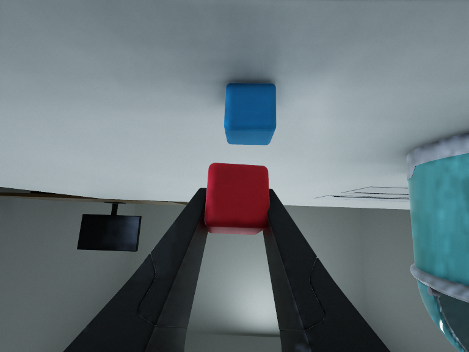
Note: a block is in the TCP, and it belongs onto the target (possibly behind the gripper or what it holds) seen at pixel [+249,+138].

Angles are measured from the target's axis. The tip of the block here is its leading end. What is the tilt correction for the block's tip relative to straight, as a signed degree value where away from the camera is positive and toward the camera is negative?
-12°
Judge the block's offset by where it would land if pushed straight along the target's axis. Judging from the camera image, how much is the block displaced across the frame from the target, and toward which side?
6.0 mm toward the left
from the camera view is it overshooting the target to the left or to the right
to the left
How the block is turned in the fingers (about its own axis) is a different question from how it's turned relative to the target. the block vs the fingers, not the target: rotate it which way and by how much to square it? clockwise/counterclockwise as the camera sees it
counterclockwise, 6°
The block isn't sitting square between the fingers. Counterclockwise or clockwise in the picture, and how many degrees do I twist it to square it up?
Counterclockwise, 6°
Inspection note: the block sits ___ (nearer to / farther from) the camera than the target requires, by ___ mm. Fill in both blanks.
Nearer to, 13.7 mm
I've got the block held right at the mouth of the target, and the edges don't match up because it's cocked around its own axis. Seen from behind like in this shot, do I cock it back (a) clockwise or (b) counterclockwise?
b
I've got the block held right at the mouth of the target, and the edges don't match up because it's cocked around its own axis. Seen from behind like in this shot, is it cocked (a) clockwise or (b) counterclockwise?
a
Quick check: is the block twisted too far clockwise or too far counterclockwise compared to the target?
clockwise
